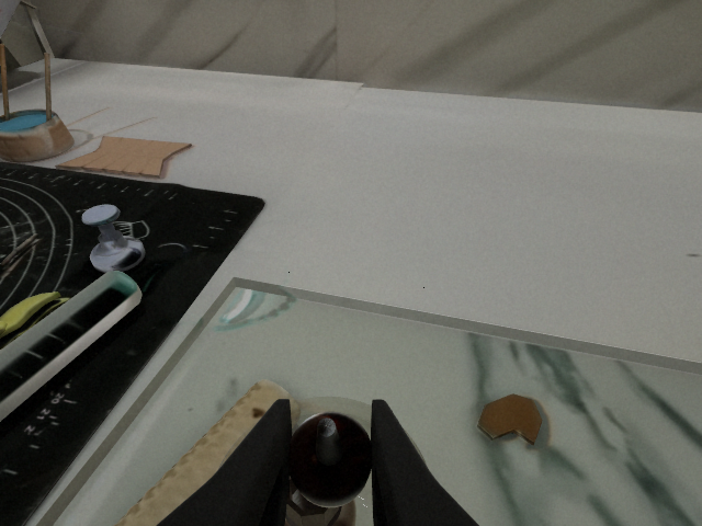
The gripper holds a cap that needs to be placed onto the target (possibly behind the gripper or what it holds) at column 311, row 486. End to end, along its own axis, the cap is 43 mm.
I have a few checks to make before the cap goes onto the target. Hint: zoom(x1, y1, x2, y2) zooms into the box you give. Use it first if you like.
zoom(190, 216, 500, 526)
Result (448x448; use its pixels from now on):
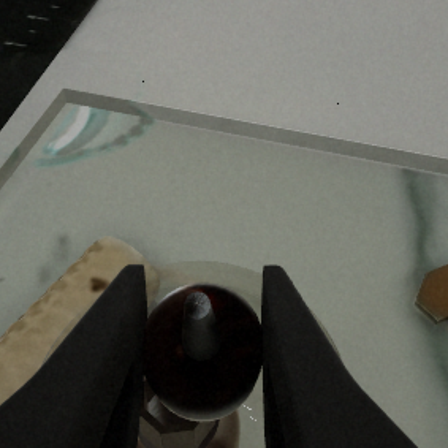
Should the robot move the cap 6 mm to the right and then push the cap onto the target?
No. That move goes the wrong way. Swing the cap's top 16.7° further from the camera, pivoting on its lower end. Move the cap 6 mm to the left. Then guide it straight on.
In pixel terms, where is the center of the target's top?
(175, 390)
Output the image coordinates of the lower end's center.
(204, 358)
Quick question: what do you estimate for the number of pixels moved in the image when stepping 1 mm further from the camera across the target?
5.3
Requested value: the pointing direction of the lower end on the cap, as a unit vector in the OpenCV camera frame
[-0.02, 0.55, 0.83]
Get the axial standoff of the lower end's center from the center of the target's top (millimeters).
12 mm
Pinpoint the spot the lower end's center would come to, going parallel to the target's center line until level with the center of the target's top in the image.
(205, 386)
